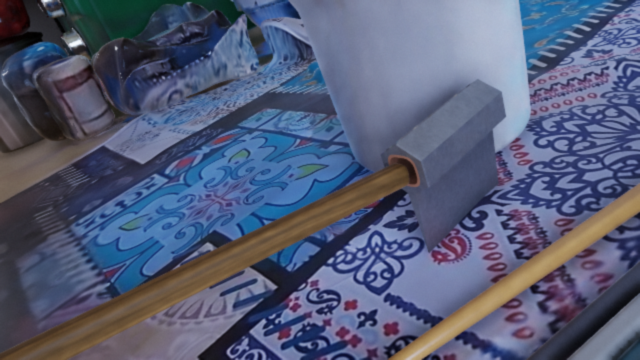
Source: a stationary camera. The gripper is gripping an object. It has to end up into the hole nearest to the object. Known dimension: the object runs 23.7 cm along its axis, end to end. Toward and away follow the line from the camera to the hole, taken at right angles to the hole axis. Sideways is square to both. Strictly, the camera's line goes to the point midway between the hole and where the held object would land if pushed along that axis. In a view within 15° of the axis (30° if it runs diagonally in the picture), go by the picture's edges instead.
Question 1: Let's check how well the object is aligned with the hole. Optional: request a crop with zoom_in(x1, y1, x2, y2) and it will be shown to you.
zoom_in(330, 140, 440, 250)
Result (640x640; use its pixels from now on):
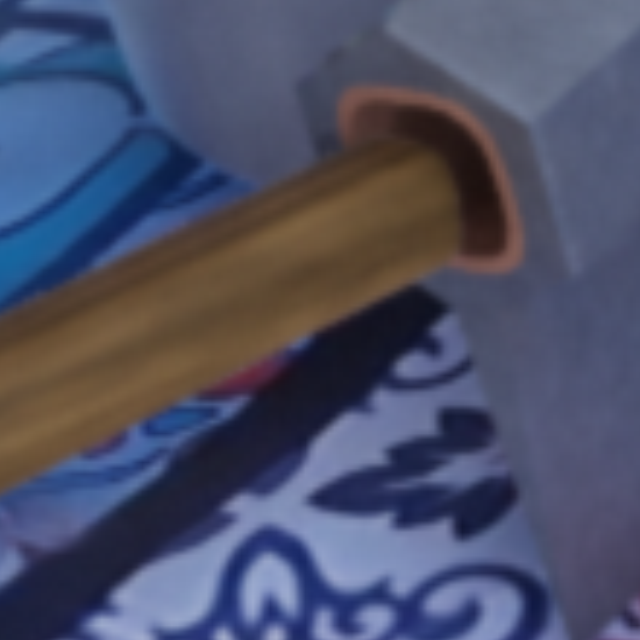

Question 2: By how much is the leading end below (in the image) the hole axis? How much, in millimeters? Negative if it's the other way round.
0.3

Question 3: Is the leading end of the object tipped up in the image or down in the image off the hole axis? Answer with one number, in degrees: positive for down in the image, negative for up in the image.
11

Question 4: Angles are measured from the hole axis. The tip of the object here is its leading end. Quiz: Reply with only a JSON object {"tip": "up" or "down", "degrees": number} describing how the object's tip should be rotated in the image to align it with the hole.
{"tip": "up", "degrees": 11}
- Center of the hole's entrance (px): (428, 179)
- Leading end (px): (421, 193)
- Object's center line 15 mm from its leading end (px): (204, 301)
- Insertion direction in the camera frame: [0.70, -0.54, 0.47]
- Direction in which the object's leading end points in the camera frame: [0.81, -0.37, 0.45]

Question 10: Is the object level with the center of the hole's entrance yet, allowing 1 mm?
Yes
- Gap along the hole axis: 0.6 mm
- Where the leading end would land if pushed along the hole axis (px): (428, 187)
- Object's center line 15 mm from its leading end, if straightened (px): (238, 350)
